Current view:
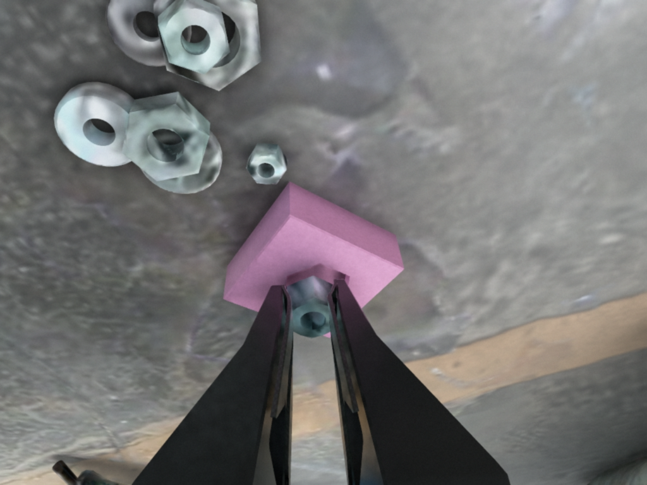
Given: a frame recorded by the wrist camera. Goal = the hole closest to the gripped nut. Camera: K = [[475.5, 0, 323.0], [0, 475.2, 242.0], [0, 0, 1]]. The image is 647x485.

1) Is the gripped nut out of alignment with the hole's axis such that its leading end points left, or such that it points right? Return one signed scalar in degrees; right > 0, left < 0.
0

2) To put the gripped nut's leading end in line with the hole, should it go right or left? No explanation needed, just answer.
right

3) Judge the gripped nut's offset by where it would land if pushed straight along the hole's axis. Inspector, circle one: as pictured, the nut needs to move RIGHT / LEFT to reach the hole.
Right
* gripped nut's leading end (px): (311, 295)
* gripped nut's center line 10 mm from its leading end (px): (312, 318)
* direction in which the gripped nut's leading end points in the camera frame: [-0.06, -0.62, 0.78]
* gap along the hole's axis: 2.6 mm
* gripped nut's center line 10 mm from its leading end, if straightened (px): (312, 319)
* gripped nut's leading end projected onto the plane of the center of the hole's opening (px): (311, 288)
